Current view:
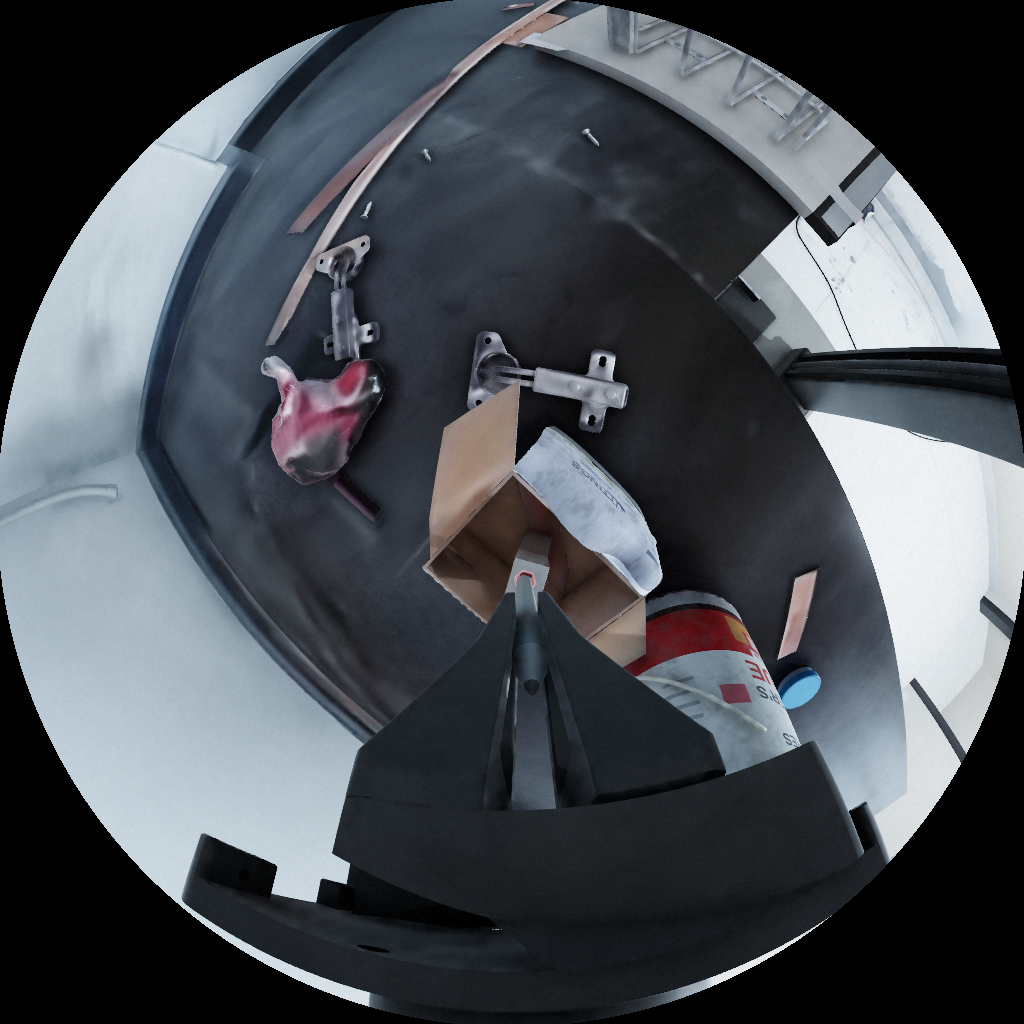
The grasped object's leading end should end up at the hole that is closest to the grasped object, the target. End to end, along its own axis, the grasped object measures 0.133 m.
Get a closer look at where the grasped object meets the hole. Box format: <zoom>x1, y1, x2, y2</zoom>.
<zoom>480, 530, 580, 630</zoom>
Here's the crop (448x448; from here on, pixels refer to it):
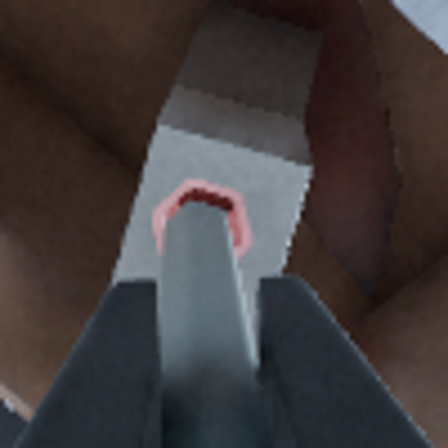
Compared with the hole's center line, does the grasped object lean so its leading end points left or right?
left
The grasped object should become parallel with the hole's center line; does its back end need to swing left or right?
left
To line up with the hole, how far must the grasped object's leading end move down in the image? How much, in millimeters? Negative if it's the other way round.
+2.4
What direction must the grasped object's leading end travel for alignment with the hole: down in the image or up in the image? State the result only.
down
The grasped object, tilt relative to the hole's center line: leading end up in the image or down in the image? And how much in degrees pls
down, 2°
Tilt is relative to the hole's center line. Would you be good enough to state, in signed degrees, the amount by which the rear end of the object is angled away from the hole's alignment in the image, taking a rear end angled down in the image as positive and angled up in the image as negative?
-2°
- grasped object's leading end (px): (197,234)
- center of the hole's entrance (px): (201,229)
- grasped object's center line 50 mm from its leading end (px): (204,320)
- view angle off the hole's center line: 11°
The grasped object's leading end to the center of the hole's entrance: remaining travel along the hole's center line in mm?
Unclear from nearly end-on: about 0 to 19 mm. A side view would help.
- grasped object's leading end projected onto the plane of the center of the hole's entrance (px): (201,211)
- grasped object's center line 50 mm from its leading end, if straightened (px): (179,340)
